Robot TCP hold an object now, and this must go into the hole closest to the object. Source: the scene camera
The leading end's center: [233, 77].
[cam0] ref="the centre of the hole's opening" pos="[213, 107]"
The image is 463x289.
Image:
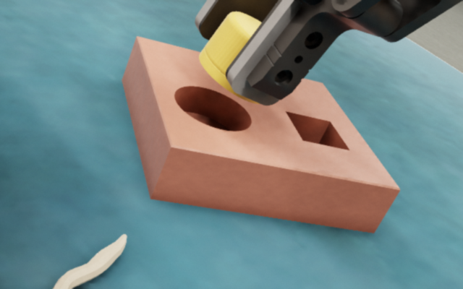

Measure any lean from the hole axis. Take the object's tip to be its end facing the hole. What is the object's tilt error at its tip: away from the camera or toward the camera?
The tip is off by 2.8° toward the camera.
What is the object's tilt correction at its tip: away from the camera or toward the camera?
The tip needs 2.8° away from the camera.
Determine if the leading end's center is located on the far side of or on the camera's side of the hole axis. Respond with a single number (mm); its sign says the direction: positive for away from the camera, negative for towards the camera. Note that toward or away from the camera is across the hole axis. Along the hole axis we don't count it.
1
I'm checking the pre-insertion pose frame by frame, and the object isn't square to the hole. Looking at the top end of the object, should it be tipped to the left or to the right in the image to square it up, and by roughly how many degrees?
To the left, about 12.4°
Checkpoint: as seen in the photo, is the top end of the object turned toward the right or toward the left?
right
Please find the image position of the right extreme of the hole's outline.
[251, 123]
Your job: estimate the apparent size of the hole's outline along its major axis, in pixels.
82 px
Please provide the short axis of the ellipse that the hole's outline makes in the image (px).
34 px
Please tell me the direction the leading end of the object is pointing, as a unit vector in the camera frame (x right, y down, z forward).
[-0.56, 0.73, 0.39]
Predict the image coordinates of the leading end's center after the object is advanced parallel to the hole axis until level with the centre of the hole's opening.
[219, 109]
